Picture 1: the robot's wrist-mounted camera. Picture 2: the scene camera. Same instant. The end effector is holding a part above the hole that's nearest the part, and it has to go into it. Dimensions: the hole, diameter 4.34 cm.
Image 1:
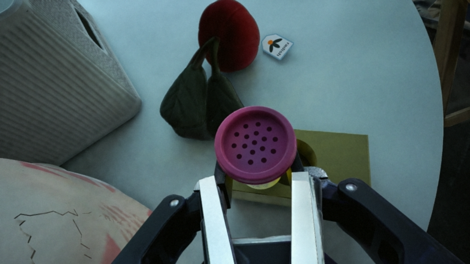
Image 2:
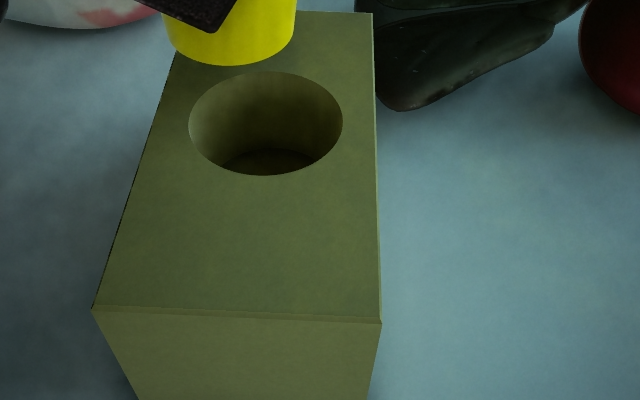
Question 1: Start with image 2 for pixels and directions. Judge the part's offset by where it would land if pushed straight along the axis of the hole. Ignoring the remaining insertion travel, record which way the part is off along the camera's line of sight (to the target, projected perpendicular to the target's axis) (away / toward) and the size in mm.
Away, 25.9 mm
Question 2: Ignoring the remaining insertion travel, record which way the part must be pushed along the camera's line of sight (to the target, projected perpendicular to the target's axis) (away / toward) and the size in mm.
Toward, 25.9 mm
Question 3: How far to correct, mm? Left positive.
-7.8 mm
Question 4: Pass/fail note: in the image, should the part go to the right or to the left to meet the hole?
To the right
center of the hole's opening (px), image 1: (290,161)
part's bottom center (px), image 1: (260,166)
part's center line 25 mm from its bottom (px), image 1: (257,156)
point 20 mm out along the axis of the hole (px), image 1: (291,153)
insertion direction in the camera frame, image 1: [0.17, 0.42, 0.89]
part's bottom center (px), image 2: (230,27)
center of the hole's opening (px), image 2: (266,119)
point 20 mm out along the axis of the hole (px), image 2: (262,60)
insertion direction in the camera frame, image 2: [-0.02, 0.65, 0.76]
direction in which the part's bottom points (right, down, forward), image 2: [-0.04, 0.64, 0.76]
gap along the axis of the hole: 13.2 mm
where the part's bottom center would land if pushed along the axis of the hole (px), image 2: (234,64)
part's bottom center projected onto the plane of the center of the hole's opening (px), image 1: (261,171)
